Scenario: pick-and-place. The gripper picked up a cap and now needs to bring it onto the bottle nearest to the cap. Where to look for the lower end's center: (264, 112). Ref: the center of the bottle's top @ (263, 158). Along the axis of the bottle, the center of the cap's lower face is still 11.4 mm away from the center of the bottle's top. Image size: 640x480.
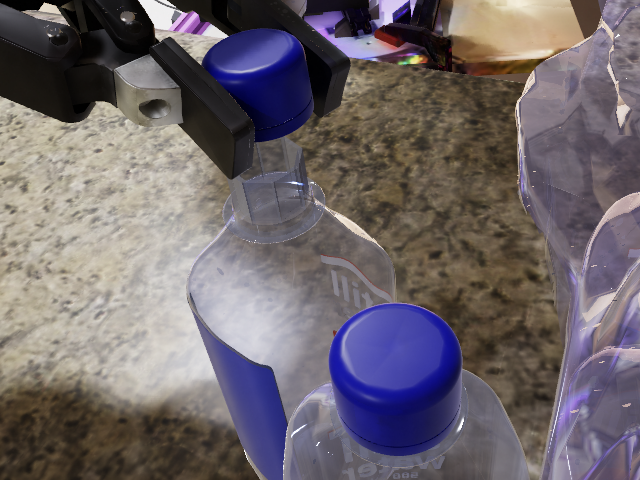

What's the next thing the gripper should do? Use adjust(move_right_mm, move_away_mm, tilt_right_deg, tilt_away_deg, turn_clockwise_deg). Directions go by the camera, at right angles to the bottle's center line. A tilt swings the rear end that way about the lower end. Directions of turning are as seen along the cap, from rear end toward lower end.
adjust(-3.2, -6.3, 1, -1, 0)

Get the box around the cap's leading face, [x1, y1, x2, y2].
[215, 85, 314, 143]

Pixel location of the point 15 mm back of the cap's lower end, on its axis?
(254, 67)

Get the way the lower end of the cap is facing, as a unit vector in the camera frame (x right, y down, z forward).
[0.15, 0.71, 0.68]

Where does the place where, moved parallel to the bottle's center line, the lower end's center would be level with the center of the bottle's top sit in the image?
(271, 144)
